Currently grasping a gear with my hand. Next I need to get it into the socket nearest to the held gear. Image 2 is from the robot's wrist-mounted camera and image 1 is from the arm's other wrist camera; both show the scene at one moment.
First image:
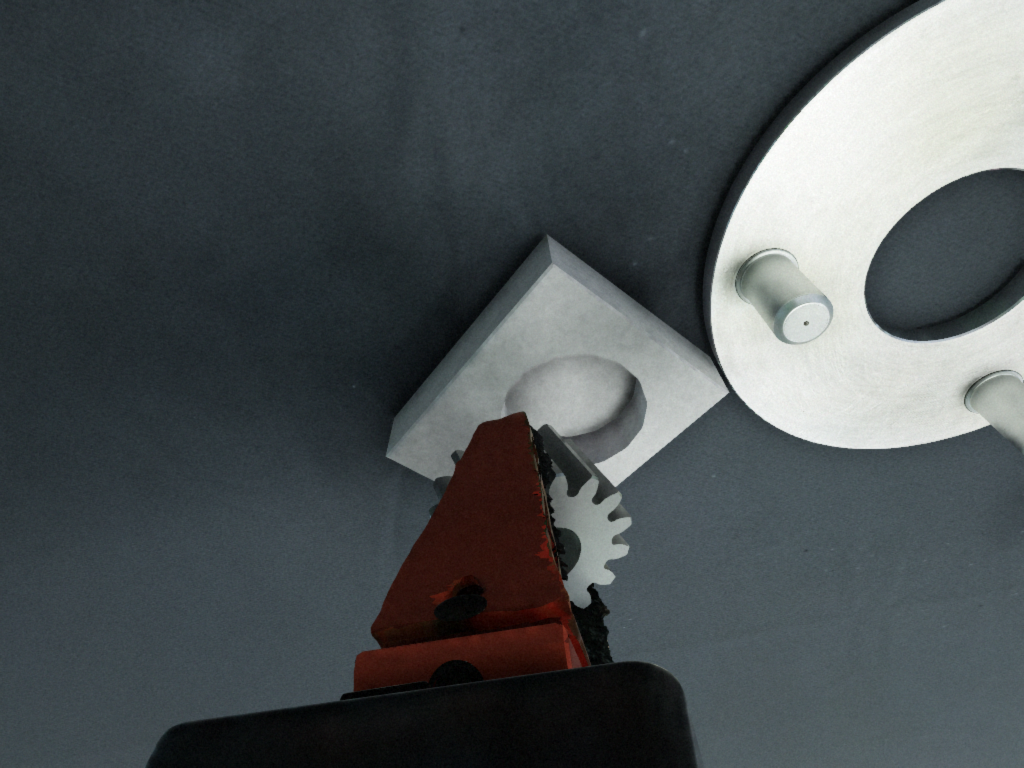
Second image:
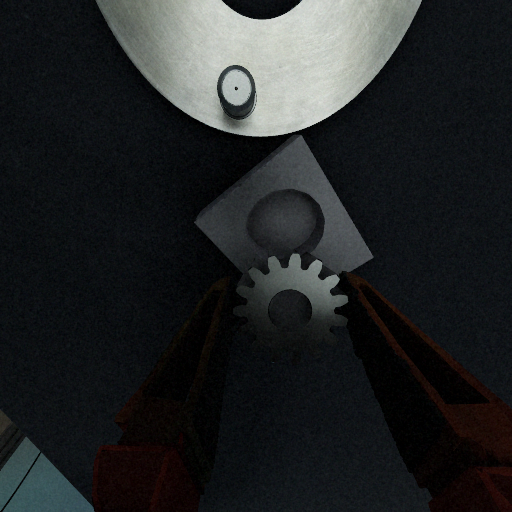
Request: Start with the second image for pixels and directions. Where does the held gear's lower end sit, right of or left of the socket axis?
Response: left
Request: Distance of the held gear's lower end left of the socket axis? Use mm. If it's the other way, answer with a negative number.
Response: 10
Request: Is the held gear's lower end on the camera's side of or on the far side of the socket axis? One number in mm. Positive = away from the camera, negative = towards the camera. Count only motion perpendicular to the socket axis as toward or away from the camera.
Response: 17
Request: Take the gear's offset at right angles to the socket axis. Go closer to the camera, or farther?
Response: Closer.
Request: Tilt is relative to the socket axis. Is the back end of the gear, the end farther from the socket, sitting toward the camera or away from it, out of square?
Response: Toward the camera
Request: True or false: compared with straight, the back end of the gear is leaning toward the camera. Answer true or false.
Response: true
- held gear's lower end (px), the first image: (509, 494)
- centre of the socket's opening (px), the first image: (573, 415)
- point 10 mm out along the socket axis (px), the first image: (577, 437)
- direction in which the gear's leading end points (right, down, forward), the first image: [-0.35, -0.39, 0.85]
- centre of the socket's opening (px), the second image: (285, 229)
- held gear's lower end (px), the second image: (285, 291)
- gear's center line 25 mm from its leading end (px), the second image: (289, 310)
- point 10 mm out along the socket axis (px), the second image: (288, 236)
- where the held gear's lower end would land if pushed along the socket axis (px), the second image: (277, 260)
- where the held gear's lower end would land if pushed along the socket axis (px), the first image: (507, 420)
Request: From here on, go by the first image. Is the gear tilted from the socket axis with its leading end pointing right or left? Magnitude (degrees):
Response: left, 20 degrees
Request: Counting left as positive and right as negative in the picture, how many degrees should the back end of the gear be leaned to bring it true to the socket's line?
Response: 20°
